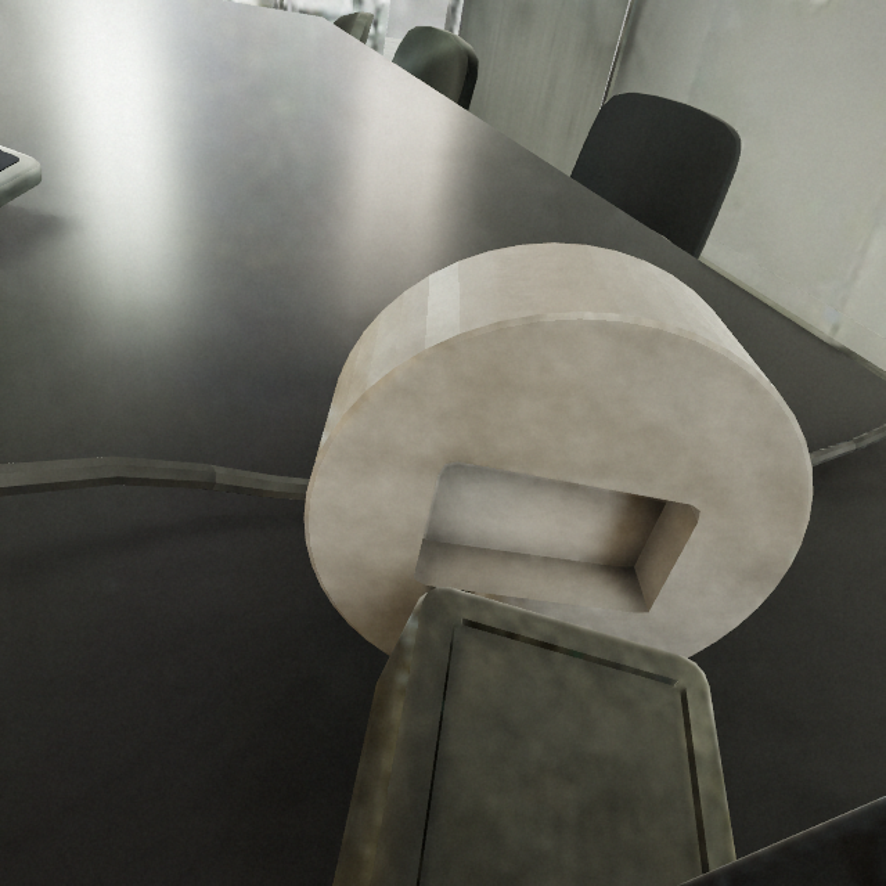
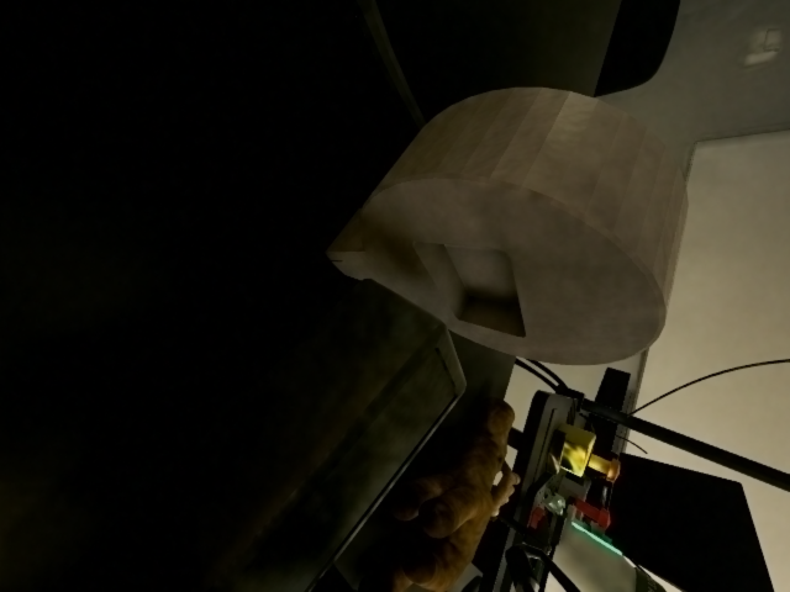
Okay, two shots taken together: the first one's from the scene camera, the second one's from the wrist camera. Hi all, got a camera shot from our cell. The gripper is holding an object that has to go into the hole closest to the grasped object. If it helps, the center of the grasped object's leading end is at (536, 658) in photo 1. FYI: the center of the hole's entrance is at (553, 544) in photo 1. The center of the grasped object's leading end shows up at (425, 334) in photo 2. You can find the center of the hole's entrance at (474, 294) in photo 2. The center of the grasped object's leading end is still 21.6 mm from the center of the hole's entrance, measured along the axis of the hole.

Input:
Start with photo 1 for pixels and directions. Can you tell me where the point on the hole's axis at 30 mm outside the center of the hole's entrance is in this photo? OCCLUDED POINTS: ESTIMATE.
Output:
(576, 674)
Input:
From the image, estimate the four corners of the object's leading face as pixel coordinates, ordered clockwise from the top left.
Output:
(432, 576), (705, 653), (619, 723), (388, 662)
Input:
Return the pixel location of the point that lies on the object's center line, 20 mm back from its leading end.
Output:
(533, 776)
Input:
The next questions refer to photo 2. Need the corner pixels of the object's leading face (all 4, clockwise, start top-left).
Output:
(369, 274), (447, 317), (471, 385), (412, 344)
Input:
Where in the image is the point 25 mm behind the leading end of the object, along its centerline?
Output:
(375, 393)
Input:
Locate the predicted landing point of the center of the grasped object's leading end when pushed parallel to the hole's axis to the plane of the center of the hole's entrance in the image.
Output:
(452, 284)
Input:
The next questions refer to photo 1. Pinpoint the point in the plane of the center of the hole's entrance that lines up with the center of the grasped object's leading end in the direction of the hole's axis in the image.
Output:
(525, 569)
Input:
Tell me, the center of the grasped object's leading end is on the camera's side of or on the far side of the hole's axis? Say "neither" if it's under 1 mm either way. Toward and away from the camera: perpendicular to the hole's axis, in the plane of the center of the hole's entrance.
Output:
far side
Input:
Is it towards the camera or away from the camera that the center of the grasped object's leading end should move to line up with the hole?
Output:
towards
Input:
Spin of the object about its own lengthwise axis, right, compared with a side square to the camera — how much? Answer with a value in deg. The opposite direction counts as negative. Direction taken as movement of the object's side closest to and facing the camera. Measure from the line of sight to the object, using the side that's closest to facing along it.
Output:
21
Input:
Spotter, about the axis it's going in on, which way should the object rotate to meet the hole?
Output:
Counterclockwise
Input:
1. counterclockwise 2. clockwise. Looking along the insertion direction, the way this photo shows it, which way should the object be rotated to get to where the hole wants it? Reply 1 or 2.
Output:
1
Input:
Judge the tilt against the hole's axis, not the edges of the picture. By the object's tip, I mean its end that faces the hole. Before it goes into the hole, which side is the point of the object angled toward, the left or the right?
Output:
It's angled toward the right.
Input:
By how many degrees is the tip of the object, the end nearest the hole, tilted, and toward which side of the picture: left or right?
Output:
8° to the right
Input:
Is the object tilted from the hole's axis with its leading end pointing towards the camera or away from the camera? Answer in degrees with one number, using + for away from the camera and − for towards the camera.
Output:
-8
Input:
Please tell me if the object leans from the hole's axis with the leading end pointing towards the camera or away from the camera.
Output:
towards
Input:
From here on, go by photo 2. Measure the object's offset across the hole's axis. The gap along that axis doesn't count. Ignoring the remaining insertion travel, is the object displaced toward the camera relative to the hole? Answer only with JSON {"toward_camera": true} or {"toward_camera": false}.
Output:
{"toward_camera": false}
